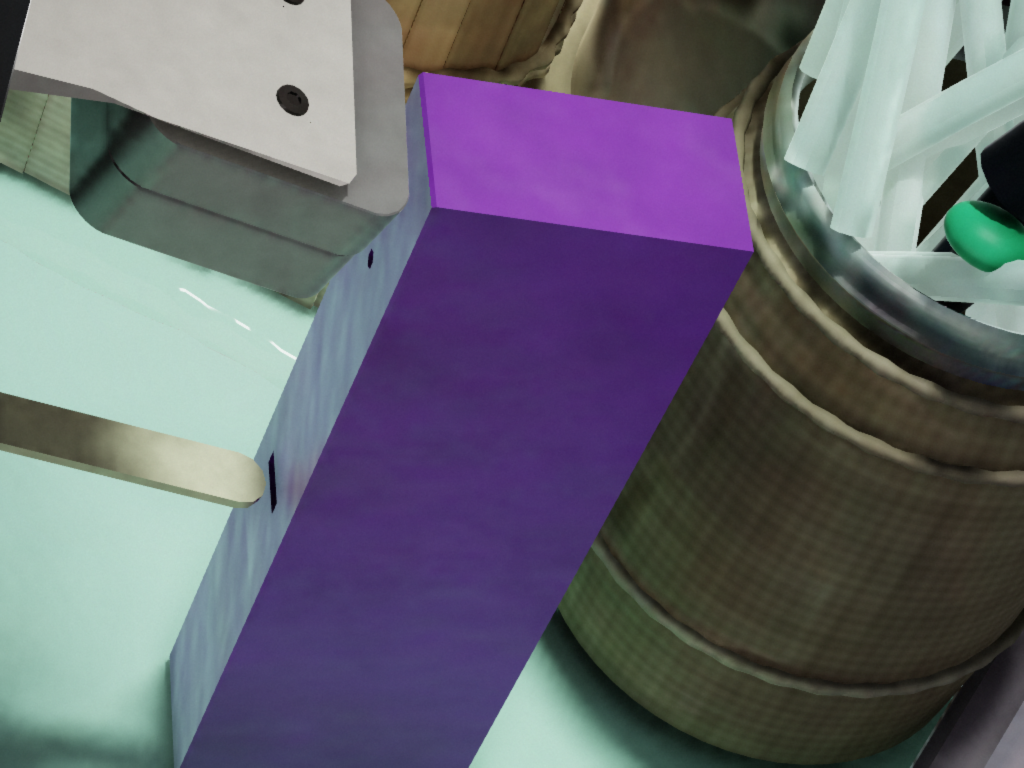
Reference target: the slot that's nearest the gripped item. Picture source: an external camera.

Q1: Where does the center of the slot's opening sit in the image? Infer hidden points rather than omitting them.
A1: (272, 482)
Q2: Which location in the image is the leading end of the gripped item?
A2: (263, 486)
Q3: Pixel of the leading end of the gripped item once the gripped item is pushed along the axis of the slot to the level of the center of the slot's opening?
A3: (276, 488)
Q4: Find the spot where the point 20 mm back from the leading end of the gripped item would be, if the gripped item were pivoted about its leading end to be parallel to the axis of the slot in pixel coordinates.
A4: (144, 472)
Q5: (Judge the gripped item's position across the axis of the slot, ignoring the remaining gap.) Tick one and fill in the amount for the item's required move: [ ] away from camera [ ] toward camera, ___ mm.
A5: Away from camera, 3.2 mm
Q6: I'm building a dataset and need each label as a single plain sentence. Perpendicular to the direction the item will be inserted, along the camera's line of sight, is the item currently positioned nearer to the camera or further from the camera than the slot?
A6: It is positioned nearer to the camera.
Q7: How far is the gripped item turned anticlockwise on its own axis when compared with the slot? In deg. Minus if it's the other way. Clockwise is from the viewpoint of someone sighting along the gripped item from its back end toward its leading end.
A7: -5
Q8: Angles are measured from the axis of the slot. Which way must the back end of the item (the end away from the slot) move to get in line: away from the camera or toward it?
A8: Away from the camera
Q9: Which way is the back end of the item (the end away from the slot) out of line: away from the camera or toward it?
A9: Toward it
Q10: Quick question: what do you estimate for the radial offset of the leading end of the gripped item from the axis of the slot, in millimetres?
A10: 3.3
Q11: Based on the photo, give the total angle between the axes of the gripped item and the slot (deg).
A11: 10
